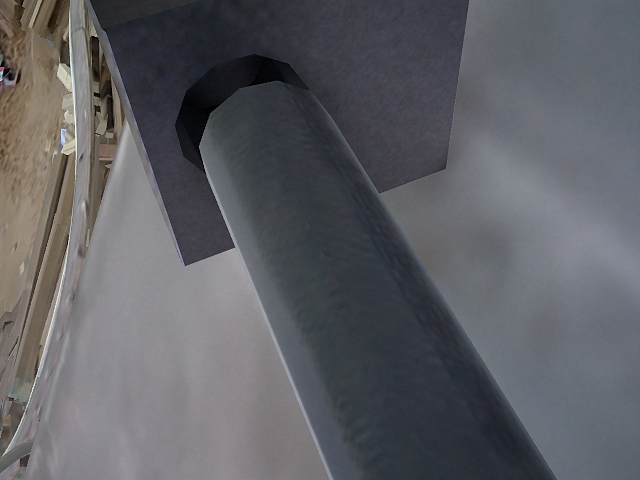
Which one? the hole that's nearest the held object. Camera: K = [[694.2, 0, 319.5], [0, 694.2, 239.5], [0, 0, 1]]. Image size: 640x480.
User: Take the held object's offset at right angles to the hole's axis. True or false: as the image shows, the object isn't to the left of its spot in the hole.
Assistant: True

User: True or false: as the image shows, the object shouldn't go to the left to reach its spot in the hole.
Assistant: False

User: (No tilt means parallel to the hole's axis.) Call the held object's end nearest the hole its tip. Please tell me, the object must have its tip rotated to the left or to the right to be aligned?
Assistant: To the left.

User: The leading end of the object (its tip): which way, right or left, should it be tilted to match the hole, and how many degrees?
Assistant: Left, 2.0°

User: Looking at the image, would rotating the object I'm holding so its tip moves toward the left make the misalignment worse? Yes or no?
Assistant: No

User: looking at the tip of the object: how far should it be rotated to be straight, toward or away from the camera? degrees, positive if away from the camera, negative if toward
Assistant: -5.1°
